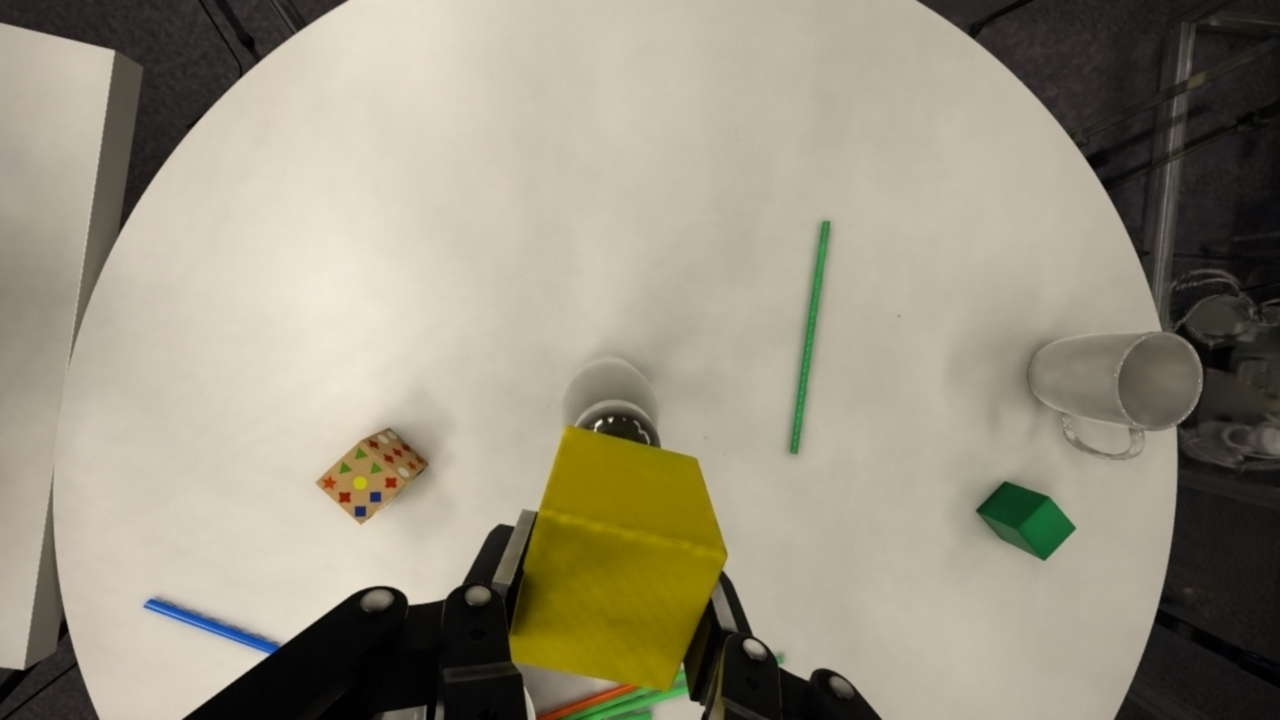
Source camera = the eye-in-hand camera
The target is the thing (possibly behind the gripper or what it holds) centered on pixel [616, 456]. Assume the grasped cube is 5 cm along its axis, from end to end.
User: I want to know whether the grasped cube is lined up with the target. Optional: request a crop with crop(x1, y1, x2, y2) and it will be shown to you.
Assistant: crop(480, 380, 820, 720)
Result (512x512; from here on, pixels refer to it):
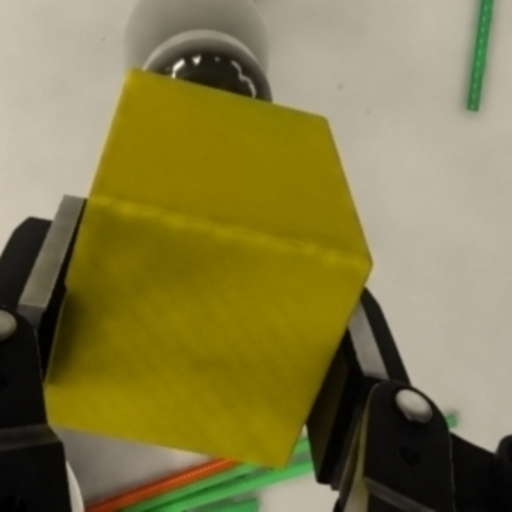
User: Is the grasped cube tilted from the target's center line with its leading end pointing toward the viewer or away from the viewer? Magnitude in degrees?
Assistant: toward, 13°
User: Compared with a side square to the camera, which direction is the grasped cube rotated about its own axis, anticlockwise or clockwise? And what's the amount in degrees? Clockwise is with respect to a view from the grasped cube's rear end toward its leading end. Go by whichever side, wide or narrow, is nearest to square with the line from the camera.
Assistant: clockwise, 14°
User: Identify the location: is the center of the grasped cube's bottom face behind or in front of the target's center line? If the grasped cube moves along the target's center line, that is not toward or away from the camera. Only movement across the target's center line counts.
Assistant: behind
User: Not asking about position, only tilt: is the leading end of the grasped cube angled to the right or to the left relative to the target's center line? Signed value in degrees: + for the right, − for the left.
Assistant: 5
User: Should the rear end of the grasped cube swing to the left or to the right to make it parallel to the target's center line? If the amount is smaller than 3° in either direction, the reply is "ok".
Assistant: right
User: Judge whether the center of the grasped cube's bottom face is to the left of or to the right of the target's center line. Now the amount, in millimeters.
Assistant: left, 2.3 mm
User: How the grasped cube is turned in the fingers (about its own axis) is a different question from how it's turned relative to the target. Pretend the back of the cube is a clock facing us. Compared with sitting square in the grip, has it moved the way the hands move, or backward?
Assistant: It has moved the way the hands move, 2°.
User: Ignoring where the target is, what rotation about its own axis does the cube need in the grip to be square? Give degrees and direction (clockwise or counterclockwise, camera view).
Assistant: 2° counterclockwise
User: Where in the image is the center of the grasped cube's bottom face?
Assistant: [203, 176]
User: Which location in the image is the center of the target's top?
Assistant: [204, 115]
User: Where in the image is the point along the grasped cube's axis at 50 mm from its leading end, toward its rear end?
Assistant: [195, 345]
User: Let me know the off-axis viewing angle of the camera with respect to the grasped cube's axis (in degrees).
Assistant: 34°
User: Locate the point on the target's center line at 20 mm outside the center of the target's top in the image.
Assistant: [207, 136]
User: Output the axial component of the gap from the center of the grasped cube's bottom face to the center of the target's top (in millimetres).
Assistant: 30.1 mm
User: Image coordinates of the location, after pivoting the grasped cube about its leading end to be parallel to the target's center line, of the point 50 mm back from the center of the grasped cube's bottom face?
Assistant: [213, 285]
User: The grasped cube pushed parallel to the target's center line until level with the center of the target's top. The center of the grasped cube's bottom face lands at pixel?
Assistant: [199, 138]
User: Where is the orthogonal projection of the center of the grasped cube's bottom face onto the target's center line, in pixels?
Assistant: [209, 149]
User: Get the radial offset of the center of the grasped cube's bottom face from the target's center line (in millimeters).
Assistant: 7.1 mm
